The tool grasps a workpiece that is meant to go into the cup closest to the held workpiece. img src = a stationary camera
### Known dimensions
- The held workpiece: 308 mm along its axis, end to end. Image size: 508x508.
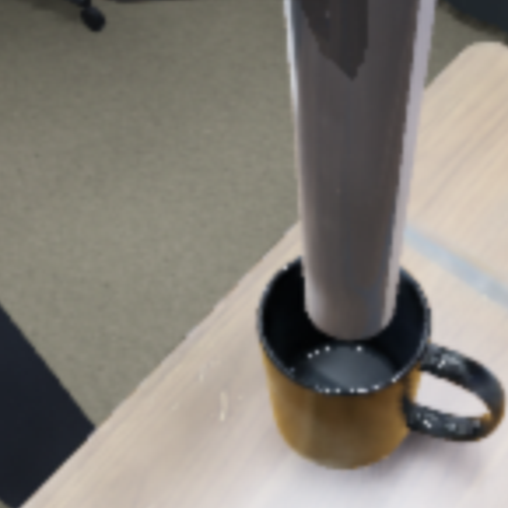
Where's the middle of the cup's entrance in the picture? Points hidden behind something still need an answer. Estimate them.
[344, 316]

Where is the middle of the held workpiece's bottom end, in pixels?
[350, 303]

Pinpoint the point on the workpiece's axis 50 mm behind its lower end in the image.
[352, 238]

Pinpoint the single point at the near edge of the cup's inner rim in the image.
[342, 389]

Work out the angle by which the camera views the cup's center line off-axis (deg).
34°

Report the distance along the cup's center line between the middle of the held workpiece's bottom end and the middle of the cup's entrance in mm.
Unclear at this size: roughly 0 to 25 mm. A closer look would help.

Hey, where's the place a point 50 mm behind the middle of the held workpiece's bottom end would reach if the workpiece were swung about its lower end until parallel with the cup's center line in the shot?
[352, 239]

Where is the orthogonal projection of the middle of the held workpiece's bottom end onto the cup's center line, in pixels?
[344, 313]

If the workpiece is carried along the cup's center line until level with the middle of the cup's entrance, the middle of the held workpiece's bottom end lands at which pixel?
[350, 306]
